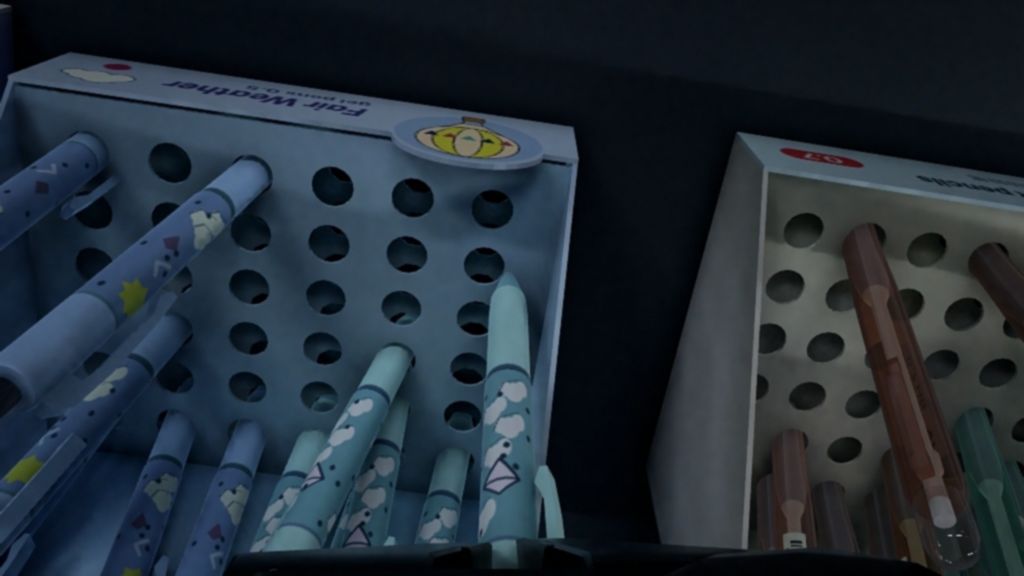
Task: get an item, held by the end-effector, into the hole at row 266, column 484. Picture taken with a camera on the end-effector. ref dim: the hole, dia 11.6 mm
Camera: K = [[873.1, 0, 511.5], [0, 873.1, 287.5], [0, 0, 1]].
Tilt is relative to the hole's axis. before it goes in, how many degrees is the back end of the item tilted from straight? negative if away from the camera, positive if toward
-6°
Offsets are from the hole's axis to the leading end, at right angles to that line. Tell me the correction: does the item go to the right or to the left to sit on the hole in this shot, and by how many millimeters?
To the left, 7.0 millimeters
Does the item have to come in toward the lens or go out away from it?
in
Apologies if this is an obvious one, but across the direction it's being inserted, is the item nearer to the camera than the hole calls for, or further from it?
further
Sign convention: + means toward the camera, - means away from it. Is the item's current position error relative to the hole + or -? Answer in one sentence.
The error is -.
